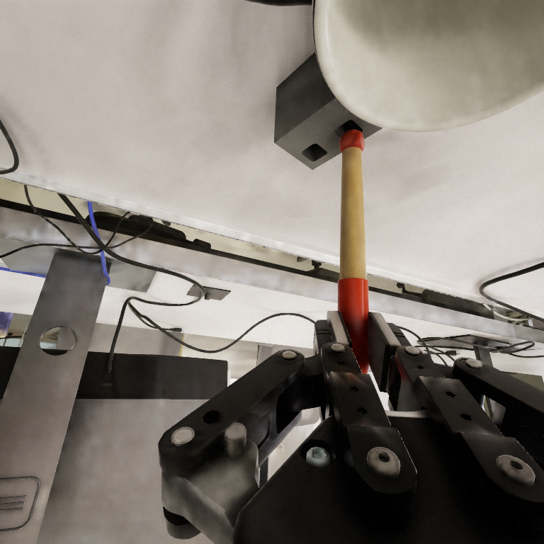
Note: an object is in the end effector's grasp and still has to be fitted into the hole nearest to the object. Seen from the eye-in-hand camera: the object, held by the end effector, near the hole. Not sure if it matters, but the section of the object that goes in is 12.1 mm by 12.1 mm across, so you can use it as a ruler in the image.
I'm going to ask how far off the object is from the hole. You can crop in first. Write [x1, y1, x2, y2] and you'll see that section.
[310, 110, 410, 210]
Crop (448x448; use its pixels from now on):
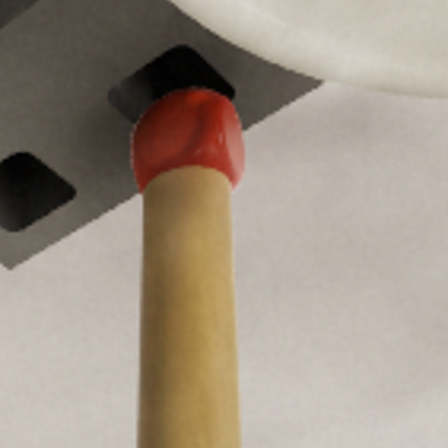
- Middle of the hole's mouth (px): [170, 95]
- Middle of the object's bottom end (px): [187, 107]
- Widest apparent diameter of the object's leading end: 93 px
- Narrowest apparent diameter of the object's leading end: 55 px
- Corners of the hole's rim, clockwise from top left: [100, 95], [184, 39], [241, 95], [158, 146]
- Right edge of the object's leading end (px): [234, 102]
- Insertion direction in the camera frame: [0.04, -0.93, 0.35]
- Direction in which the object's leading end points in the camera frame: [0.05, -0.98, 0.21]
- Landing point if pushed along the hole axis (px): [187, 93]
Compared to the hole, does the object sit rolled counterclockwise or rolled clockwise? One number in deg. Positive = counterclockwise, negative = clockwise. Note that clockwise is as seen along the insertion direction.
-14
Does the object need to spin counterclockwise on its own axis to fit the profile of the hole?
Yes
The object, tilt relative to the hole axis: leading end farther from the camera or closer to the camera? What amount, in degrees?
Closer, 8°
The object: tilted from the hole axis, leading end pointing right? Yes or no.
Yes
